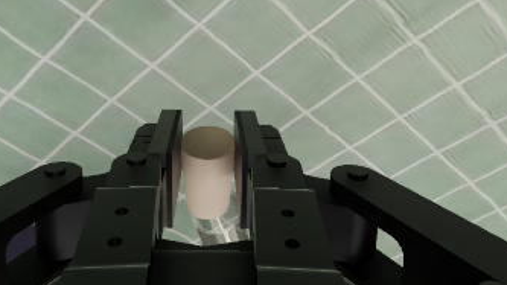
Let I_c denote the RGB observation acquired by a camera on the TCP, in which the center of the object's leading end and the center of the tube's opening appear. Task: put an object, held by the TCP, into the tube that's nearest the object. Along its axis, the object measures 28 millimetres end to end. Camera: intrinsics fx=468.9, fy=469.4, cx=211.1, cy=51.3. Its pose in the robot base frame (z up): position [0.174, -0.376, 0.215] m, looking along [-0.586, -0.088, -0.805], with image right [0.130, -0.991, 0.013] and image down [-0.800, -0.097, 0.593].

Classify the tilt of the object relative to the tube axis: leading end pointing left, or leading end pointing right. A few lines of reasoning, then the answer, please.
Leading end at x=207, y=204
20 mm back along its center line: x=207, y=159
If it were straight, that would be at x=194, y=169
The difference has a component of 16.2 px right
At about 2.97 px/mm, that's 16.2 / 2.97 = 5.5 mm
Its rear end leans asin(5.5 / 20) = 16° that way, so its leading end points left
So: left

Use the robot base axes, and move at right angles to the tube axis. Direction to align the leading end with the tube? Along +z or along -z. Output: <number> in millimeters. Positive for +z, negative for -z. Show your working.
Move right ≈ 2.2 mm, along [0.34, -0.90, -0.29]
Move to the far side ≈ -0.1 mm, along [-0.09, 0.28, -0.96]
z: 2.2 × -0.29 + -0.1 × -0.96 = -0.5 mm
So: -0.5

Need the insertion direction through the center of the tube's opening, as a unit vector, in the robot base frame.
[-0.94, -0.35, -0.01]

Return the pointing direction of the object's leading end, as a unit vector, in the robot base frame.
[-0.98, -0.12, 0.19]

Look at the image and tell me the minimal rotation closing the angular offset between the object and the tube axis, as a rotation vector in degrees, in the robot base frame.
[4, -11, 13]

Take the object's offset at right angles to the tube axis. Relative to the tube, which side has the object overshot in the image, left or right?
Left

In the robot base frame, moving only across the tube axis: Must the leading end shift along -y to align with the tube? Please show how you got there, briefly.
Move right ≈ 2.2 mm, along [0.34, -0.90, -0.29]
Move to the far side ≈ -0.1 mm, along [-0.09, 0.28, -0.96]
y: 2.2 × -0.9 + -0.1 × 0.28 = -2.0 mm
So: yes

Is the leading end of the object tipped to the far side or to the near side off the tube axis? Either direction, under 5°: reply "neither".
near side
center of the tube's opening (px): x=216, y=208
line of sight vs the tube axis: 36°
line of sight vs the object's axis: 46°
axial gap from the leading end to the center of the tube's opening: 4.1 mm
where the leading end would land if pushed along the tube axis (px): x=210, y=210
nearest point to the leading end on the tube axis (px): x=213, y=202
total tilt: 18°
